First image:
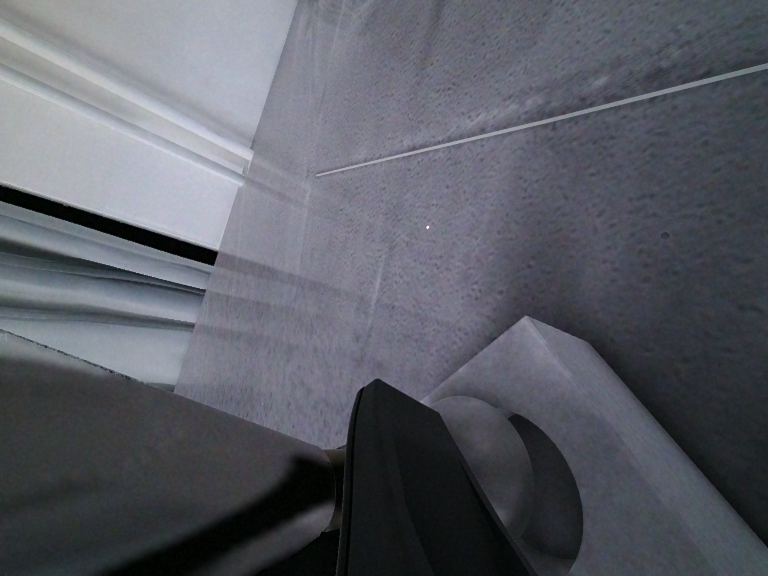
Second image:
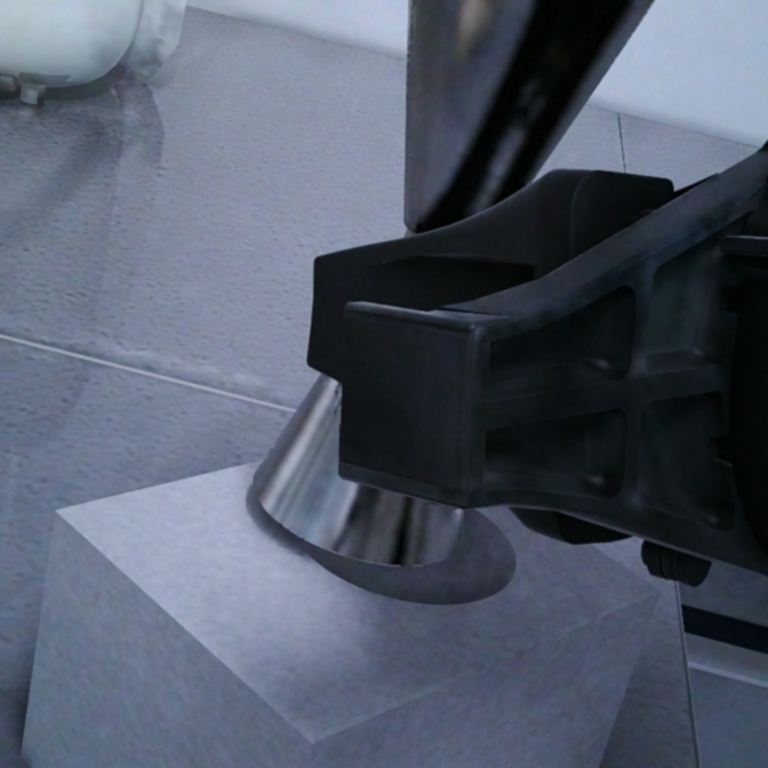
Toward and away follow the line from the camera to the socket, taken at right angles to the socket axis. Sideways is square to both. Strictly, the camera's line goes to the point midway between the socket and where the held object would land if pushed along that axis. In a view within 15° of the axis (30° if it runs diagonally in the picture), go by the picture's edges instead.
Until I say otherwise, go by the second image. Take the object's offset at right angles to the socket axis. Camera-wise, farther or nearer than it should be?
Farther
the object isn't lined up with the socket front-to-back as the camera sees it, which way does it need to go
forward, toward the camera
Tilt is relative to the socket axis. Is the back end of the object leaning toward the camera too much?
No
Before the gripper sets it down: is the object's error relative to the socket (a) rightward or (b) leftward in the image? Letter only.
b
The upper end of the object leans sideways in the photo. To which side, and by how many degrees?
Right, 4°
